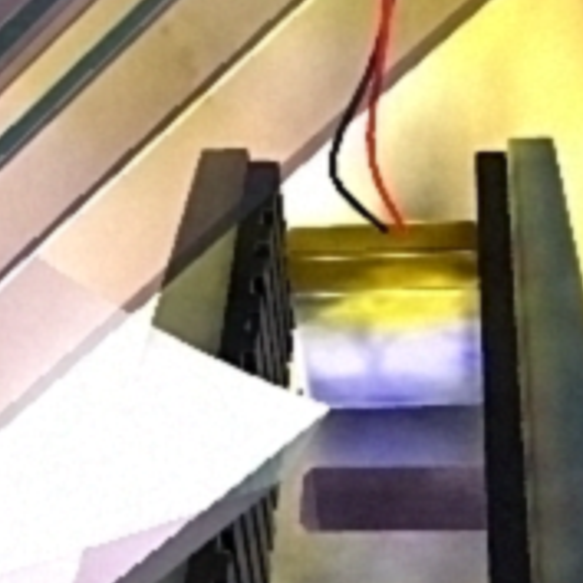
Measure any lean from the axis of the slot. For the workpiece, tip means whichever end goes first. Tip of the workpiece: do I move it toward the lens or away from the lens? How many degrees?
Toward the lens, 7°

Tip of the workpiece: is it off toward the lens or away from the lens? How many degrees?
Away from the lens, 7°

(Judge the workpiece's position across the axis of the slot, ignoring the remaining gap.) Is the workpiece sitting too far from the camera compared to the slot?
Yes

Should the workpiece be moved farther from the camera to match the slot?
No
